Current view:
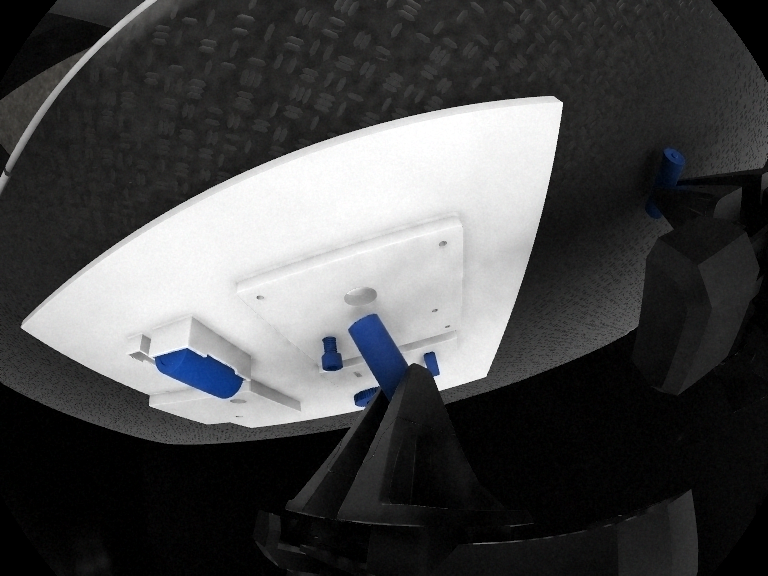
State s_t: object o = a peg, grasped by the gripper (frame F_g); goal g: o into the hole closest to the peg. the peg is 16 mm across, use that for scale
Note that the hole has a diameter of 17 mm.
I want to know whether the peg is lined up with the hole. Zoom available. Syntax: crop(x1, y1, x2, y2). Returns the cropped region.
crop(270, 250, 430, 410)
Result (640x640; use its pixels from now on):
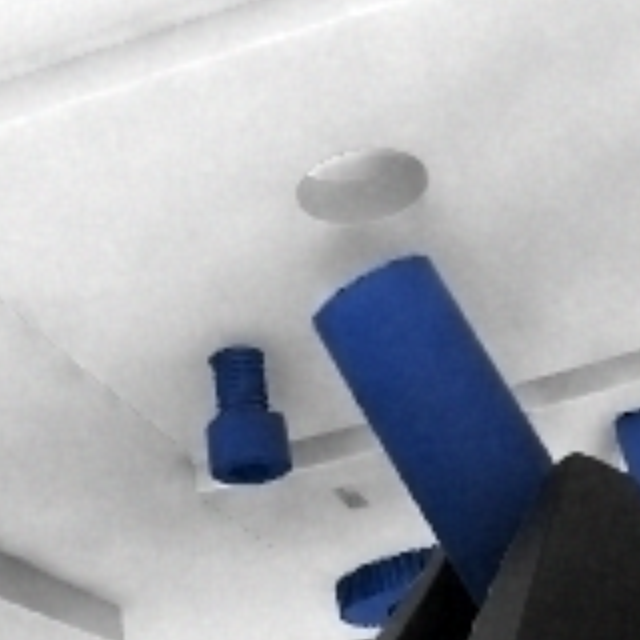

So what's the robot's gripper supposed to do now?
Tilt the peg's rear end 19° left and 14° closer to the camera, pivoting on its leading end. Move the peg 1 mm right and 6 mm farther from the camera. Then slide it straight in.
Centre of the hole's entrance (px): [362, 189]
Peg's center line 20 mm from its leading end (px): [456, 435]
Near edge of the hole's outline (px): [356, 151]
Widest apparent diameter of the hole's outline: 133 px
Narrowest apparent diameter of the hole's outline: 72 px
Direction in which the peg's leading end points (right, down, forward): [-0.51, -0.81, 0.29]
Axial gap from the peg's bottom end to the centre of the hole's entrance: 18 mm
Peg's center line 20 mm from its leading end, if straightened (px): [398, 445]
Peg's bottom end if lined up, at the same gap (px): [384, 309]
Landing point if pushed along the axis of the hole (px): [348, 165]
